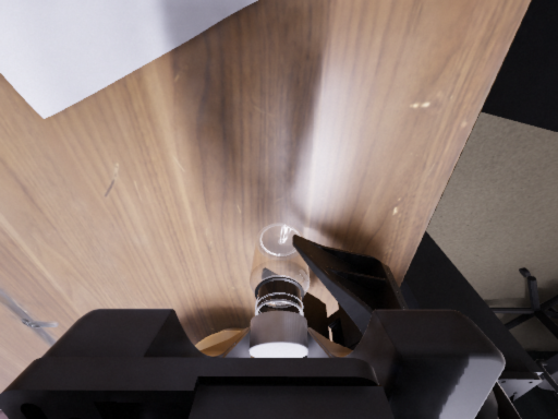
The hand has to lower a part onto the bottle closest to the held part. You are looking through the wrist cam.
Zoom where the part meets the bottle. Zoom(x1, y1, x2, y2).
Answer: zoom(260, 270, 370, 380)
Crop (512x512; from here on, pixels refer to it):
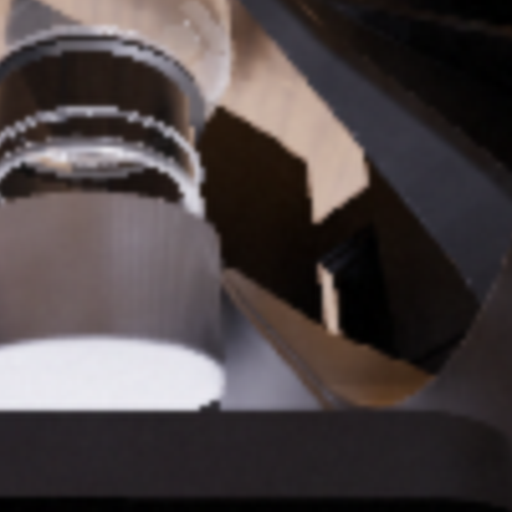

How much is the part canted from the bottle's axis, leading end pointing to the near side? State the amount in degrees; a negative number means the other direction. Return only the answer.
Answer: 10

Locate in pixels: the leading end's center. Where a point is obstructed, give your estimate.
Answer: (92, 243)

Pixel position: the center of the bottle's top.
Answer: (87, 216)

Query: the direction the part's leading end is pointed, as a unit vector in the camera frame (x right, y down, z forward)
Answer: [-0.01, -0.69, 0.73]

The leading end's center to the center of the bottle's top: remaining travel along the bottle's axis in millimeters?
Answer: 4 mm

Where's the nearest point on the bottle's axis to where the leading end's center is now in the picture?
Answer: (87, 241)
